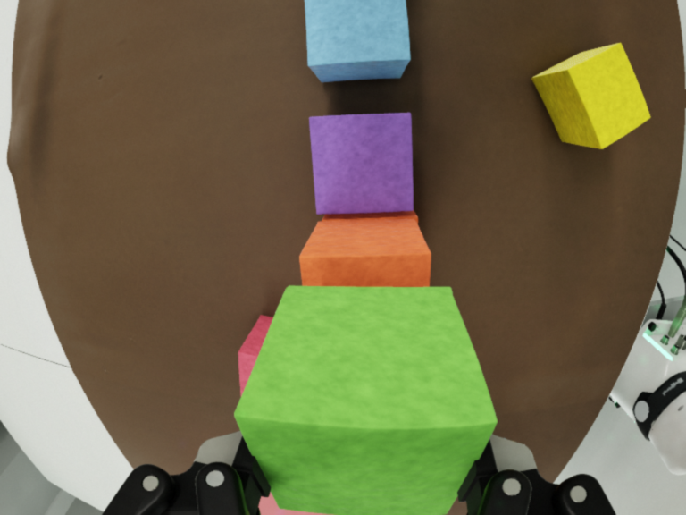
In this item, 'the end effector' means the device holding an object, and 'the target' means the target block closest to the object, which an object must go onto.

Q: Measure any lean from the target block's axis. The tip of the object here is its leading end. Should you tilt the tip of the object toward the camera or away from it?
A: away
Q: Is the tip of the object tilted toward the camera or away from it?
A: toward
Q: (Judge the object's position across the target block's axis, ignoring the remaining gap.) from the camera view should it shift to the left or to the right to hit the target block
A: to the left
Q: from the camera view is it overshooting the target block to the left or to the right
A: to the right
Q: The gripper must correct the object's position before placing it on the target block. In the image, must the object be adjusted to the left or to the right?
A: To the left
